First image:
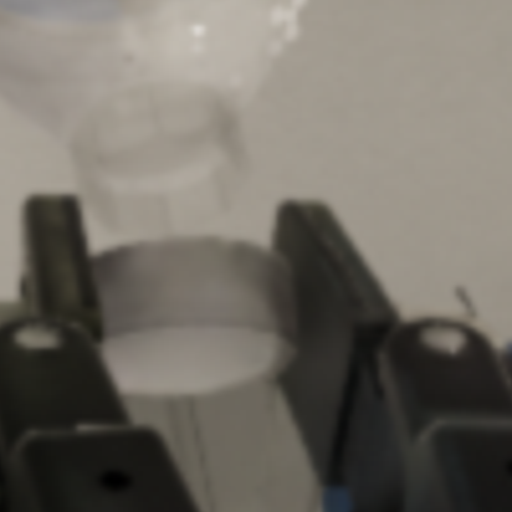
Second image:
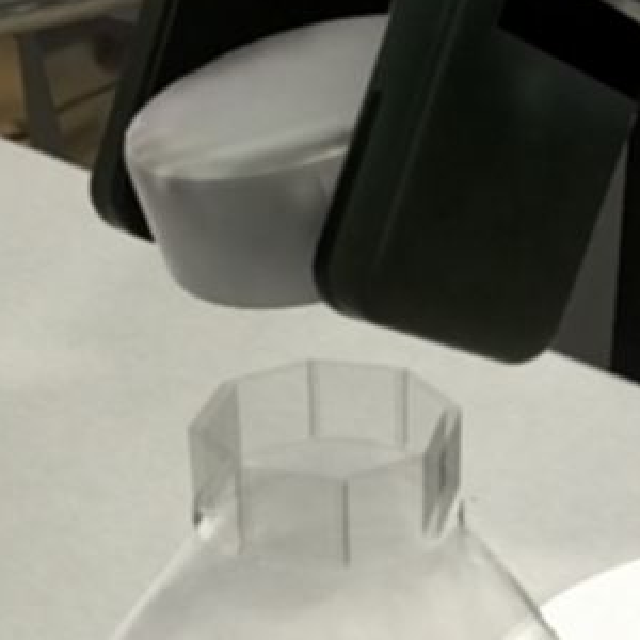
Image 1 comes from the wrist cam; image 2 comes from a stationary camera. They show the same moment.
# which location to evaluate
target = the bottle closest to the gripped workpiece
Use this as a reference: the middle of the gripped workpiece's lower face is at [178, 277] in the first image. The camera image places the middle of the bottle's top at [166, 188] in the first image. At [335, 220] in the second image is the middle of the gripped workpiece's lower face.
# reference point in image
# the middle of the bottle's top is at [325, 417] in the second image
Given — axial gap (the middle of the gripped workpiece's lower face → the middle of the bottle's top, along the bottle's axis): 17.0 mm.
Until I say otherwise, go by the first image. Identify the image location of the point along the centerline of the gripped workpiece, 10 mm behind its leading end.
[181, 350]
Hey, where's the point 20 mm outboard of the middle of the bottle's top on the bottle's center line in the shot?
[191, 308]
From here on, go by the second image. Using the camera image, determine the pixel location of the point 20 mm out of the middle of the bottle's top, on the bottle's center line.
[319, 200]
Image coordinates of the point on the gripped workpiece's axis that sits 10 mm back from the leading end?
[303, 110]
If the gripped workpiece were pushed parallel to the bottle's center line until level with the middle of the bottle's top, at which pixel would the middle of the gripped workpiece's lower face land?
[340, 400]
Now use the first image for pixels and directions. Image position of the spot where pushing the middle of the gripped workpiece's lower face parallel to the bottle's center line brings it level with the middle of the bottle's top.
[157, 175]
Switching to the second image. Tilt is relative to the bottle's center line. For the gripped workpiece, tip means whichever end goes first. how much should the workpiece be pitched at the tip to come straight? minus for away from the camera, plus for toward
+5°
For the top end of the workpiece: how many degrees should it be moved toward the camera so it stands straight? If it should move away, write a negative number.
-5°
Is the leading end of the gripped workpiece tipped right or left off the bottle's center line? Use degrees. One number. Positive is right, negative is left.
14
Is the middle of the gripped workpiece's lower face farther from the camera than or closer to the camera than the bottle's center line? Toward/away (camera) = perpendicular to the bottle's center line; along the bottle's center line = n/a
Farther
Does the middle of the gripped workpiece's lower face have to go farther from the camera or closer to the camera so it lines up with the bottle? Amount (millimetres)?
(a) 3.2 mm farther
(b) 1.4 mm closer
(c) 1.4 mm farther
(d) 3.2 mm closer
d
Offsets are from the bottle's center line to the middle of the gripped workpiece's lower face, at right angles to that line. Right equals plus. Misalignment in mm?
1.3 mm
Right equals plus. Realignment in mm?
-1.3 mm
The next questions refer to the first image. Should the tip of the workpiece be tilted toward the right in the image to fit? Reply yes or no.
no
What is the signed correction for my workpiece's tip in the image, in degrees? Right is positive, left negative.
-8°
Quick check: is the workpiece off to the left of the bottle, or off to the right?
It's off to the left.
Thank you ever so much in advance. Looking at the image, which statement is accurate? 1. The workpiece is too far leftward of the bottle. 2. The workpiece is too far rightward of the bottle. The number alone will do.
1
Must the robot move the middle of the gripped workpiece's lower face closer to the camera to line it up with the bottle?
No
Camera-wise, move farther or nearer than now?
Farther
